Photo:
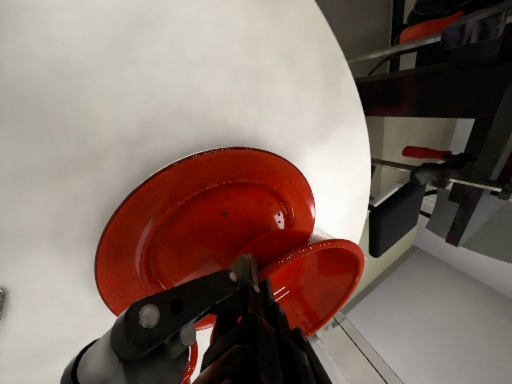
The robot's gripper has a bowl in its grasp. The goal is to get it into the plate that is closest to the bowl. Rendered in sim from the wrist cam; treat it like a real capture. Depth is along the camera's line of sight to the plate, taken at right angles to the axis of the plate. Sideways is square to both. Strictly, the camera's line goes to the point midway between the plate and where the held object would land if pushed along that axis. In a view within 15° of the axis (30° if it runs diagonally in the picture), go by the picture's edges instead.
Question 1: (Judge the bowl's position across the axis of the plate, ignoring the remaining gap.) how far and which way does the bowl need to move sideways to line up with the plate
23 mm left
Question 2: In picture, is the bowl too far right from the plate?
Yes
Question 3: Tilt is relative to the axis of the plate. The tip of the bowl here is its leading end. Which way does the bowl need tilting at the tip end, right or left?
Left
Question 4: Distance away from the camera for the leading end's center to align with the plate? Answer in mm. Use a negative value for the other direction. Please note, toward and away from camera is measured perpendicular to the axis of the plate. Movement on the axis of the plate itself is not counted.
-16
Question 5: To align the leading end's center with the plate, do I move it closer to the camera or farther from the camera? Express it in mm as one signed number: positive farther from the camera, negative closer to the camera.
-16
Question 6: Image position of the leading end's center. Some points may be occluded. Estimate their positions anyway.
(270, 261)
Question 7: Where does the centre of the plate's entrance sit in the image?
(242, 252)
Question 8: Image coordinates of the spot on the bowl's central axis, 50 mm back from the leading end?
(292, 299)
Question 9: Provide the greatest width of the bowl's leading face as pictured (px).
83 px
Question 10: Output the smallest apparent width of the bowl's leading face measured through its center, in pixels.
50 px
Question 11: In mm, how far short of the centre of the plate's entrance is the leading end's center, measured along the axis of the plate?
25 mm
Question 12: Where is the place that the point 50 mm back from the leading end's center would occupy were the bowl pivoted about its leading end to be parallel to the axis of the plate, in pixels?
(295, 297)
